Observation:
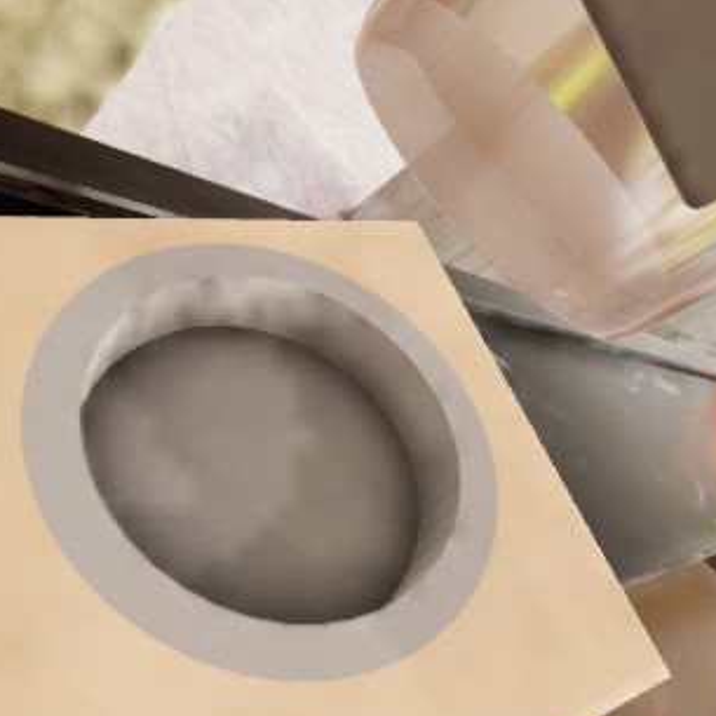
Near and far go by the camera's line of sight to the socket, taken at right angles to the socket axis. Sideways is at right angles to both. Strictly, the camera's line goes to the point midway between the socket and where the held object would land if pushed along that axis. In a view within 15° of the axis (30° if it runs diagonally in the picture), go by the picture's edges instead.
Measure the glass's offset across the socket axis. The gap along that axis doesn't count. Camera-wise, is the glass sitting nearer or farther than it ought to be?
farther

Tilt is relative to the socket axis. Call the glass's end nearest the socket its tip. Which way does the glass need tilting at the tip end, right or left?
Right

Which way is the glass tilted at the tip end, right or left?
Left

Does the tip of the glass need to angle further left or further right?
Further right

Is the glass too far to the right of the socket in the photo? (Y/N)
Y

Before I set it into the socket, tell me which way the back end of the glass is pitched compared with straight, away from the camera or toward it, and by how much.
Away from the camera by 12.0°

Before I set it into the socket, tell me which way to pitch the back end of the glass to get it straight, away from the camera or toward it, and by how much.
Toward the camera by 12.0°
